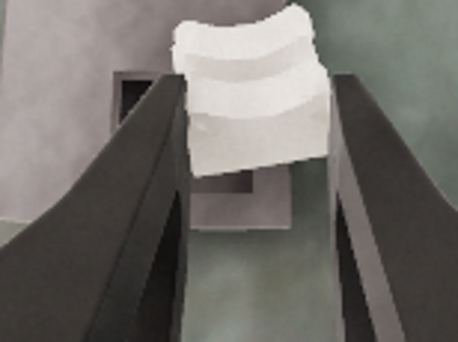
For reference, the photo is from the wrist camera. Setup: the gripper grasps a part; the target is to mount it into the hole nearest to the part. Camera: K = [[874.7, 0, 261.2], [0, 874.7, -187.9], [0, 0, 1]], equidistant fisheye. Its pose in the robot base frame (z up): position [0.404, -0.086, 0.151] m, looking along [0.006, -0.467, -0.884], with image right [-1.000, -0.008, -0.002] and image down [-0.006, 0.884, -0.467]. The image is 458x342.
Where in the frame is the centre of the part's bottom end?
(252,117)
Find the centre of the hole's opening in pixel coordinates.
(180,131)
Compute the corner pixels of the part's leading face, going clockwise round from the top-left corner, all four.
(176,81), (306,61), (334,155), (192,178)
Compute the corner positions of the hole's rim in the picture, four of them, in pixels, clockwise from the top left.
(112,69), (251,70), (252,193), (109,191)
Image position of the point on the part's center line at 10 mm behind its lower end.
(250,74)
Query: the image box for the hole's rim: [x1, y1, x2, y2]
[109, 69, 252, 193]
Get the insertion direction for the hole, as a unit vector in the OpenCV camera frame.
[0.00, 0.47, 0.88]
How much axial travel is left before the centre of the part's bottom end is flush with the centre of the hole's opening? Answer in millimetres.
Hard to tell when looking along the axis: roughly 0 to 12 mm. A side view would help.
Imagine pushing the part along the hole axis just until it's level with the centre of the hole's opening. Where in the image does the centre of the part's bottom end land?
(253,124)
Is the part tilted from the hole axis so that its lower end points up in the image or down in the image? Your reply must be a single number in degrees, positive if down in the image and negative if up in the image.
27
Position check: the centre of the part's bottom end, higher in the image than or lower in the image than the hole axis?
higher
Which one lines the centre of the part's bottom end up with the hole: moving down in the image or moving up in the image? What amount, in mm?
down, 1.2 mm
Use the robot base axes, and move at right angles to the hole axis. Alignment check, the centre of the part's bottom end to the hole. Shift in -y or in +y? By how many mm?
+y, 1.2 mm
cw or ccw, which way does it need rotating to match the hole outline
cw
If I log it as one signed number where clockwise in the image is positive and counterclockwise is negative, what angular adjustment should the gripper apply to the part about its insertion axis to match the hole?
10°
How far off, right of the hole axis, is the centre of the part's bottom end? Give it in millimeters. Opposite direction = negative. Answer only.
10.7
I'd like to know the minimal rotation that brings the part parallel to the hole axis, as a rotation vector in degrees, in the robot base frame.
[-27, -1, 0]
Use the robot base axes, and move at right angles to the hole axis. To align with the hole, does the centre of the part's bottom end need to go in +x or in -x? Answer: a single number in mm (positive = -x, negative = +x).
-10.7
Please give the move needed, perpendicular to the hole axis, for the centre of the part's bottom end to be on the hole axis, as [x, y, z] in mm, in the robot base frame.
[10.7, 1.2, 0.0]
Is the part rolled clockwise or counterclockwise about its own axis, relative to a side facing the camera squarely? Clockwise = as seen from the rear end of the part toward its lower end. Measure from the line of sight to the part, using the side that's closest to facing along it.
counterclockwise
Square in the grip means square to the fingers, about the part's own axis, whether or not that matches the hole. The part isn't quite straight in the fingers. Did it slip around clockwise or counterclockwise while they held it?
It slipped around counterclockwise, 11 degrees.
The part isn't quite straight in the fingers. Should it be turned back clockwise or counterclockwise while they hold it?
It should be turned back clockwise, 11 degrees.
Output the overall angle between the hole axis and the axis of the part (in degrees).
27°
